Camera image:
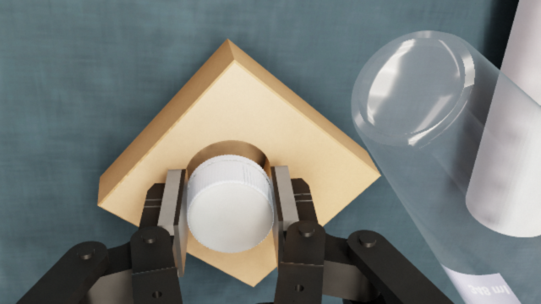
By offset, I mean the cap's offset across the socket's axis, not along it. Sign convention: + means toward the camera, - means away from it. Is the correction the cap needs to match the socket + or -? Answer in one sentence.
The correction is +.

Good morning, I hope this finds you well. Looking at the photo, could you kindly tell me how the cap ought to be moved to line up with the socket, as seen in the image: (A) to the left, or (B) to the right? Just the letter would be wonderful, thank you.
B

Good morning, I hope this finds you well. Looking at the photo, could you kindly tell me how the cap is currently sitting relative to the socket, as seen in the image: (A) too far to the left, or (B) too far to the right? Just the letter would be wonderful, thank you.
A

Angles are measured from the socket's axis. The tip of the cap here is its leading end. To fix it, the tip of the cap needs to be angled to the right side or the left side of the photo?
It needs to be angled to the left side.

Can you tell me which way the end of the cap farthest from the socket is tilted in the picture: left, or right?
Left

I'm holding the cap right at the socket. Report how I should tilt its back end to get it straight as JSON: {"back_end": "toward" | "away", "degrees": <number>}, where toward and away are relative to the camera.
{"back_end": "away", "degrees": 8}

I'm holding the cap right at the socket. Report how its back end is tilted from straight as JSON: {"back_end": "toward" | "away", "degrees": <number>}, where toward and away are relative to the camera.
{"back_end": "toward", "degrees": 8}
